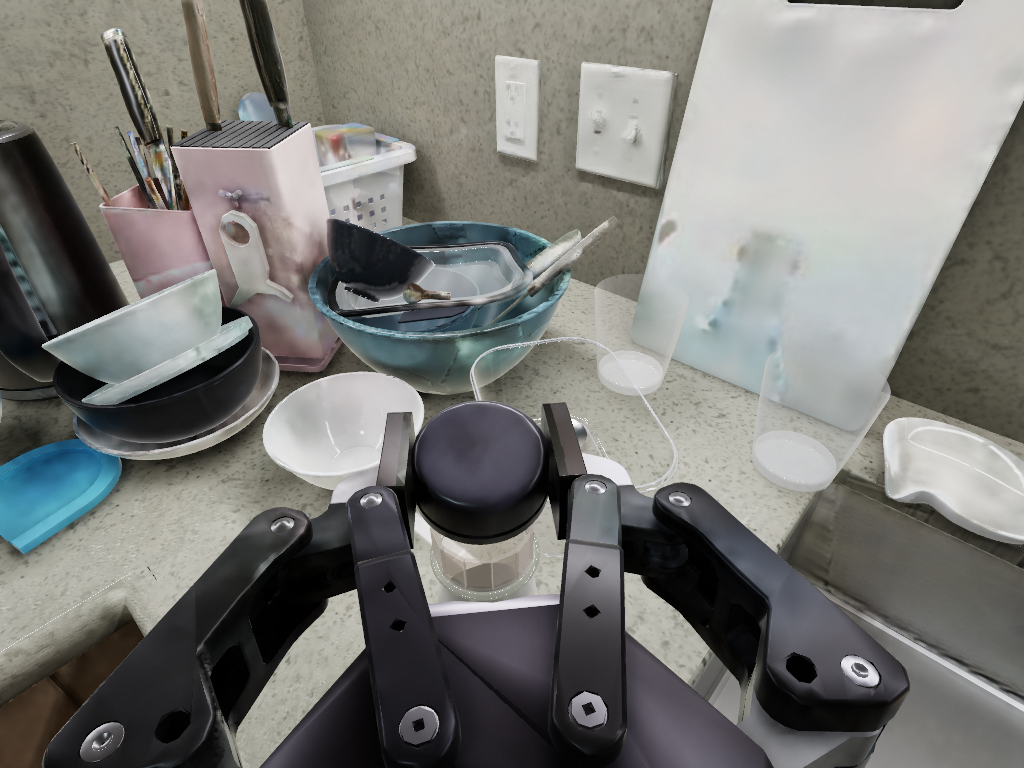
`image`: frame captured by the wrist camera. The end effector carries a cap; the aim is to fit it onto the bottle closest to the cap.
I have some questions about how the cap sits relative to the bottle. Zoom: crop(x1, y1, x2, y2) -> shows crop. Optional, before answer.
crop(360, 400, 640, 680)
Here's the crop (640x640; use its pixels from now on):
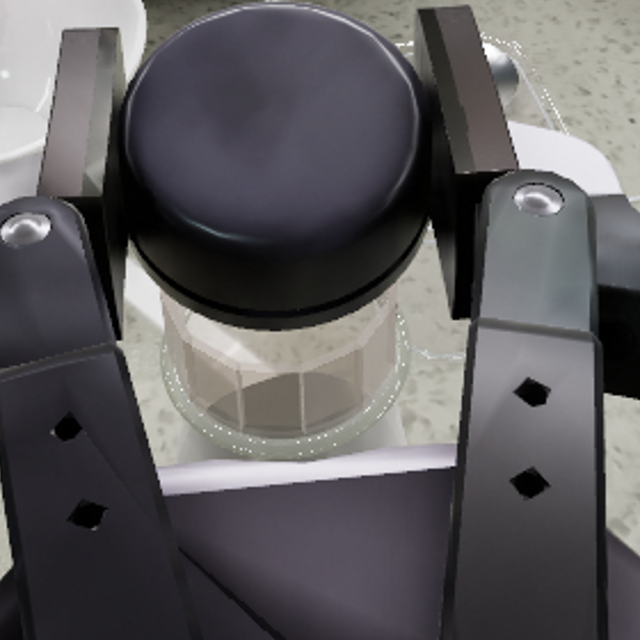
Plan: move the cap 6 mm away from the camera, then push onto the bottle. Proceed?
No. Tilt the cap's tail end 11 degrees away from the camera, pivoting on its lower end. Then make that move, and push it straight on.
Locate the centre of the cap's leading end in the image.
(277, 190)
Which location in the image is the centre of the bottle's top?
(280, 272)
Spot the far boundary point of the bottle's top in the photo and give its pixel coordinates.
(275, 185)
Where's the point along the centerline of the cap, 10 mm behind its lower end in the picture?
(276, 147)
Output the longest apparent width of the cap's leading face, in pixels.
310
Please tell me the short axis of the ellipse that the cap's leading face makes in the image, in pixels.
262
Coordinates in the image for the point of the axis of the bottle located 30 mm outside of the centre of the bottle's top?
(272, 125)
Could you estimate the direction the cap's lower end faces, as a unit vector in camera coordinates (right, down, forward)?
[-0.02, 0.68, 0.74]
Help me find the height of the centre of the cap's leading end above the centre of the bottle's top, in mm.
24
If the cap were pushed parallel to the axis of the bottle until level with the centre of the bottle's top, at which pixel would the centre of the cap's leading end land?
(284, 306)
